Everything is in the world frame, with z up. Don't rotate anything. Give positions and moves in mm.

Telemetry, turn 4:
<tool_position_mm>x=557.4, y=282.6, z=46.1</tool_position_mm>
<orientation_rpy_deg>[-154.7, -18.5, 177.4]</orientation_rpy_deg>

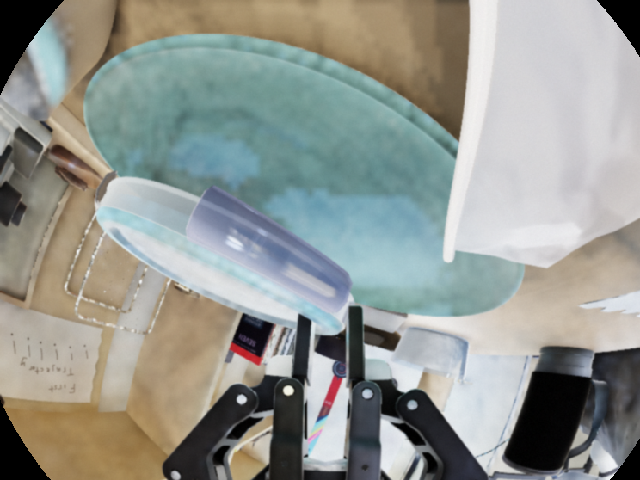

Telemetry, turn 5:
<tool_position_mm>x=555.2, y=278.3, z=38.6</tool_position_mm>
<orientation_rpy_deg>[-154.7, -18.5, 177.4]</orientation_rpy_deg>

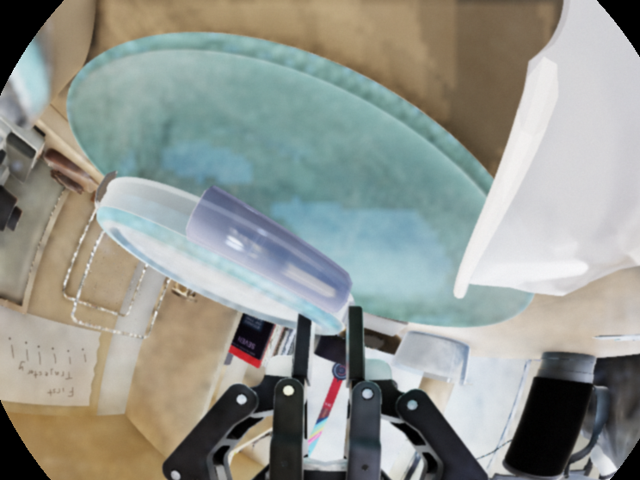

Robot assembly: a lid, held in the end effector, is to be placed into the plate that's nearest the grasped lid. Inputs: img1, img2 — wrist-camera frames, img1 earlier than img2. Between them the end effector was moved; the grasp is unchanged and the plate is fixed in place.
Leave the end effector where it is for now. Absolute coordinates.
x=555.2, y=278.3, z=38.6
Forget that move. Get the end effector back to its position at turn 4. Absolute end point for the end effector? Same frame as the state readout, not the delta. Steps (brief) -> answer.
Now at x=555.2, y=278.3, z=38.6
Move by x=2.2, y=4.3, z=7.5
x: 555.2 + 2.2 = 557.4
y: 278.3 + 4.3 = 282.6
z: 38.6 + 7.5 = 46.1
So: x=557.4, y=282.6, z=46.1
